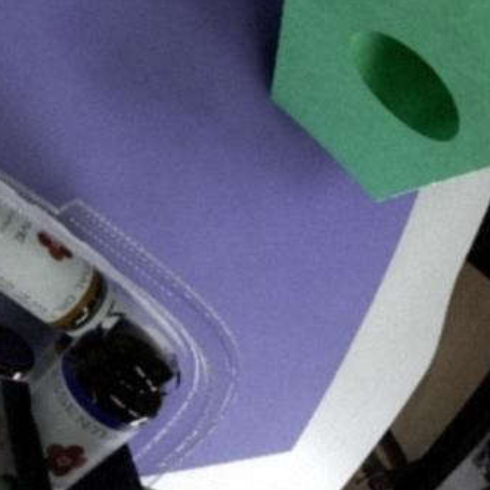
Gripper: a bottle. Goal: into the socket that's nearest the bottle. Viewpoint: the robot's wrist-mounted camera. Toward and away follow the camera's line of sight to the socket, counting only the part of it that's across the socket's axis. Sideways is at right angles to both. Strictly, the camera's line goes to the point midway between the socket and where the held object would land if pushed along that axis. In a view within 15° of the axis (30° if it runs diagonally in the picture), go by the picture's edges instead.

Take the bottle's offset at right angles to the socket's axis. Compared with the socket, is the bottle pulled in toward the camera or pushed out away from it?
Pushed out
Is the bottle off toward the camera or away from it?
away
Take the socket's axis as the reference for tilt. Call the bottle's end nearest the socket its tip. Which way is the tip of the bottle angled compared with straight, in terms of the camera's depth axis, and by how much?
Toward the camera, 11°
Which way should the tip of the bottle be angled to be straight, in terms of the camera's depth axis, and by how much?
Away from the camera, 11°
